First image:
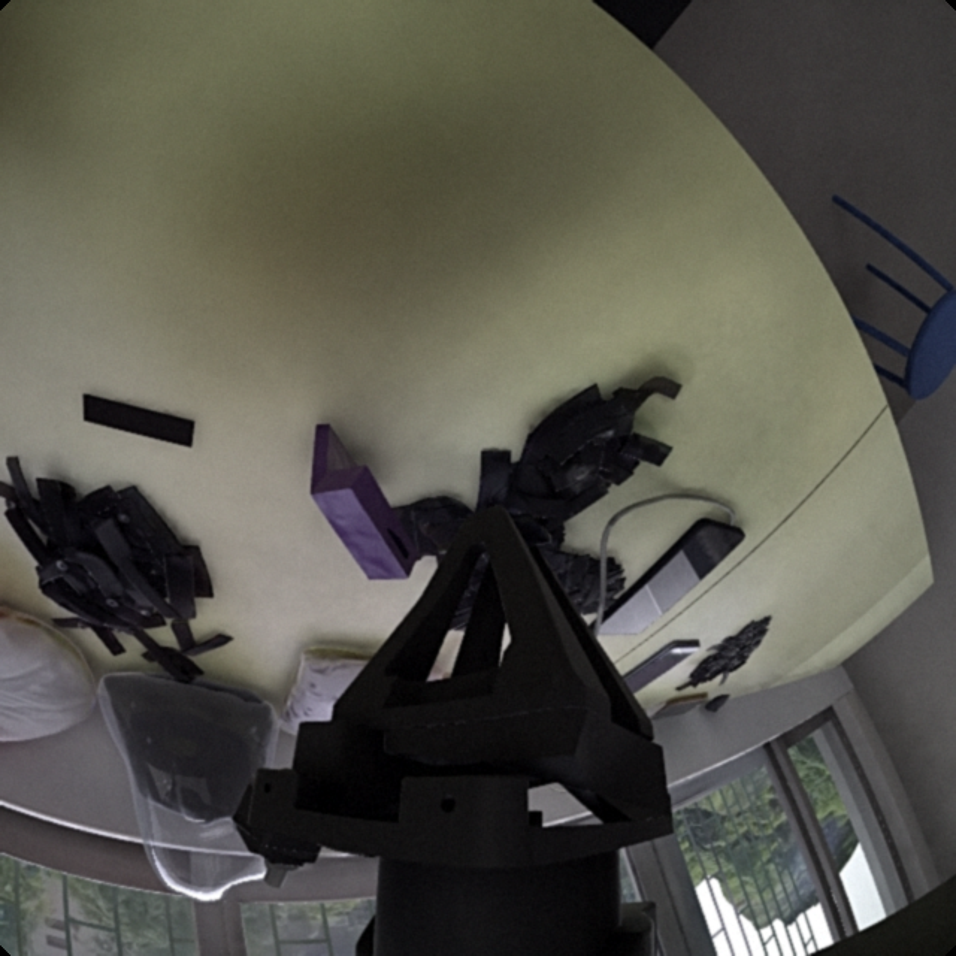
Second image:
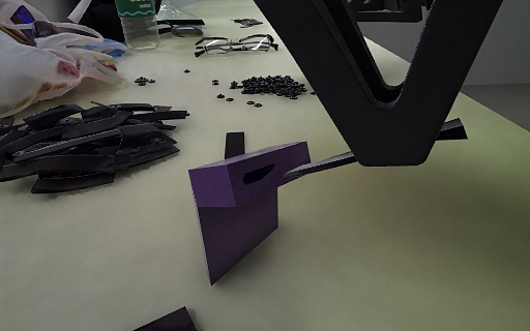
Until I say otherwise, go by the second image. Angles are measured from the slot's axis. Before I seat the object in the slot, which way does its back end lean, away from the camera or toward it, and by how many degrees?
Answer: Away from the camera, by 5 degrees.

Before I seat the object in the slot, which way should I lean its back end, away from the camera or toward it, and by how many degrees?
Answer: Toward the camera, by 5 degrees.

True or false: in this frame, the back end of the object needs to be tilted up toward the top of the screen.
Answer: False
